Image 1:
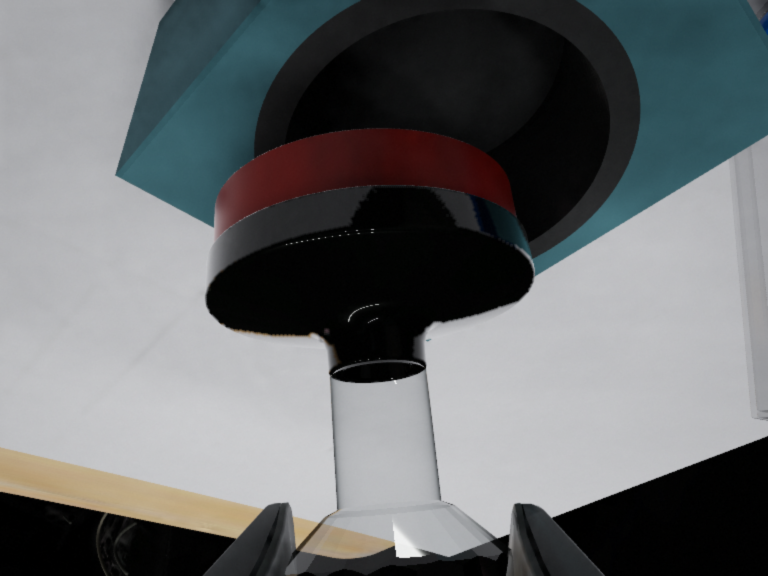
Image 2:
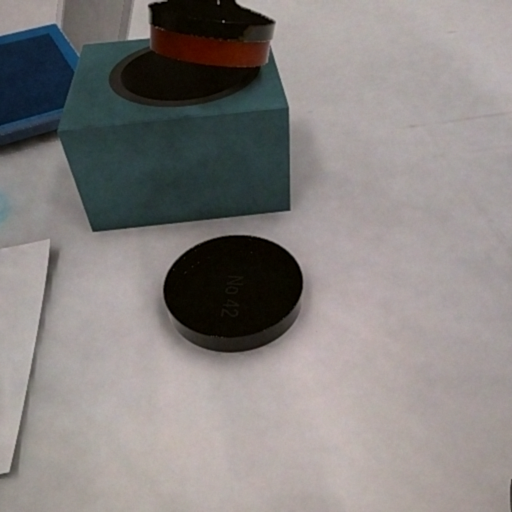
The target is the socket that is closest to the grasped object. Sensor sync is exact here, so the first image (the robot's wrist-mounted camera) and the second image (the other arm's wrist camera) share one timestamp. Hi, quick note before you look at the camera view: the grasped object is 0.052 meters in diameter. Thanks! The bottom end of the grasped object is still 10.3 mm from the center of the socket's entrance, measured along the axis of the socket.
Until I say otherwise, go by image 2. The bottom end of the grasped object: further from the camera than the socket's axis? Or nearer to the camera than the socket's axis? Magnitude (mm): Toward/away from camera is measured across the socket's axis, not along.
10 mm nearer
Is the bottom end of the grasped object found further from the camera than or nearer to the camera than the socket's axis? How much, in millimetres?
10 mm nearer
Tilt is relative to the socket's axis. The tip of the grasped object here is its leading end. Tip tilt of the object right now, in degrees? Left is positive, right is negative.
+12°
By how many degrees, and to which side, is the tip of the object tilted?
12° to the left
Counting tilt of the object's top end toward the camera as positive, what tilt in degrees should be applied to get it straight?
13°
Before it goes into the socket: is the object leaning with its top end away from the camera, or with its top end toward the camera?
away
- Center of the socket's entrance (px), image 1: [446, 164]
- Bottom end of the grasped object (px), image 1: [364, 214]
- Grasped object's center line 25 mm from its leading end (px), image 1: [376, 356]
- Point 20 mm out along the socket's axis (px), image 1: [463, 245]
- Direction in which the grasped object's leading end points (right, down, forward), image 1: [-0.09, -0.93, 0.36]
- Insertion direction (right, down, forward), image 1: [-0.07, -0.77, 0.63]
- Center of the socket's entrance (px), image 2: [185, 69]
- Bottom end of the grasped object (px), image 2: [209, 53]
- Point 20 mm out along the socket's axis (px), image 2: [178, 23]
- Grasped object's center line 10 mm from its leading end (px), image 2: [211, 28]
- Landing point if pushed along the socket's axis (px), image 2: [212, 76]
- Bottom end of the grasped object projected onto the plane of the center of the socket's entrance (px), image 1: [361, 174]
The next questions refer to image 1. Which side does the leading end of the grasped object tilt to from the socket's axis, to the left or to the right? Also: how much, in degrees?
1° right
